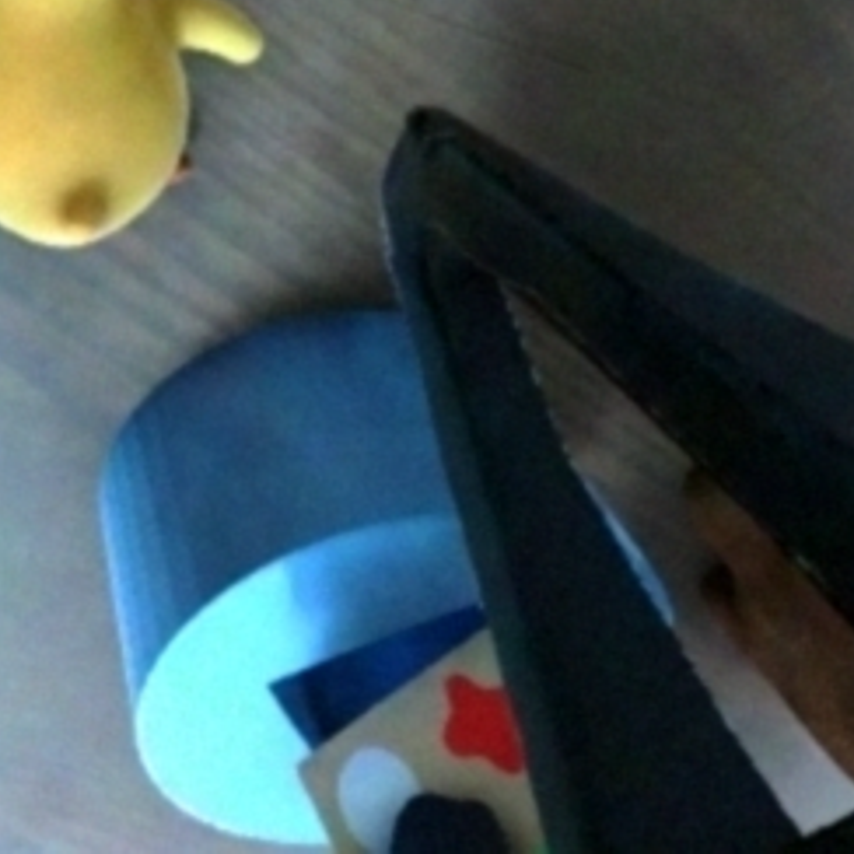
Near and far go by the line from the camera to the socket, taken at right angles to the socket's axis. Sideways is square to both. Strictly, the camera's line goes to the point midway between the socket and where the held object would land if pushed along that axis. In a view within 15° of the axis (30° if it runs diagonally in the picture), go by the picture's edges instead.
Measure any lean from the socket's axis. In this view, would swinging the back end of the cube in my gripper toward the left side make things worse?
No
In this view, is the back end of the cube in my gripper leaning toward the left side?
No
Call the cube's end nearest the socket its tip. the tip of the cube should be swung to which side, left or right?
right
